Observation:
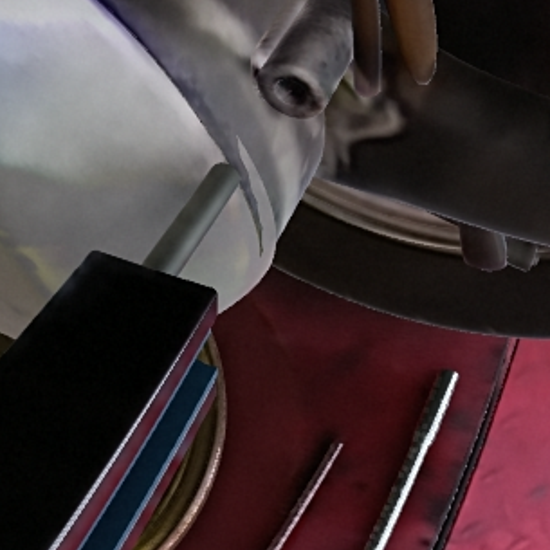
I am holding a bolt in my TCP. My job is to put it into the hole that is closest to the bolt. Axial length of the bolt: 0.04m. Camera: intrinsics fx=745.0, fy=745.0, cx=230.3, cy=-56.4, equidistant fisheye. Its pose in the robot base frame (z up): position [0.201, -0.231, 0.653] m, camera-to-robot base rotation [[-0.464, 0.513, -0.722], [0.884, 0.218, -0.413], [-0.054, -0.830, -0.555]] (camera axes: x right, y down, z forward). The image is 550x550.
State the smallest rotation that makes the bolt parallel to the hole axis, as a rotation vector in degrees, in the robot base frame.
[0, 11, -4]
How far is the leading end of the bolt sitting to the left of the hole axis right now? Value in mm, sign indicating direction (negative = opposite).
1.6
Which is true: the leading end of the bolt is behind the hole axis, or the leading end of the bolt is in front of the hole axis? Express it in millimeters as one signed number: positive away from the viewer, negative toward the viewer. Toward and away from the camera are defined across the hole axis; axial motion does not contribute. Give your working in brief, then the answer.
Leading end at (227, 173), hole at (289, 92)
Gap along the axis ≈ 20.8 mm
Pushed straight in, it lands at (275, 100)
Its miss has a component of 14.1 px away from the viewer
Scale that way ≈ 3.18 px/mm
Offset = 14.1 / 3.18 = 4.4 mm
Answer: 4.4
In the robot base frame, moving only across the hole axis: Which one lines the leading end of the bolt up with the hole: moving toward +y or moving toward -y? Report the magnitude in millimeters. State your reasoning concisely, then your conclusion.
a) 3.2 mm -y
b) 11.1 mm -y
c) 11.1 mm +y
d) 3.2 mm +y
Move to the right ≈ 1.6 mm, along [0.00, 0.92, -0.39]
Move away from the viewer ≈ -4.4 mm, along [0.00, -0.39, -0.92]
y: 1.6 × 0.92 + -4.4 × -0.39 = 3.2 mm
Answer: d
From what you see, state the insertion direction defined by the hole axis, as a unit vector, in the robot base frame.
[-1.00, 0.00, 0.00]
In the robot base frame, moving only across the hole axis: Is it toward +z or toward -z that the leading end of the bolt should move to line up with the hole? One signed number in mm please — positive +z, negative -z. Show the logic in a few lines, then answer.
Move to the right ≈ 1.6 mm, along [0.00, 0.92, -0.39]
Move away from the viewer ≈ -4.4 mm, along [0.00, -0.39, -0.92]
z: 1.6 × -0.39 + -4.4 × -0.92 = 3.4 mm
Answer: 3.4
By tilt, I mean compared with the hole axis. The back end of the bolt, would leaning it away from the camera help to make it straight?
Yes
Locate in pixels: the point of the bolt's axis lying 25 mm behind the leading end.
(163, 264)
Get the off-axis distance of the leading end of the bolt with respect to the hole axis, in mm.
4.7 mm
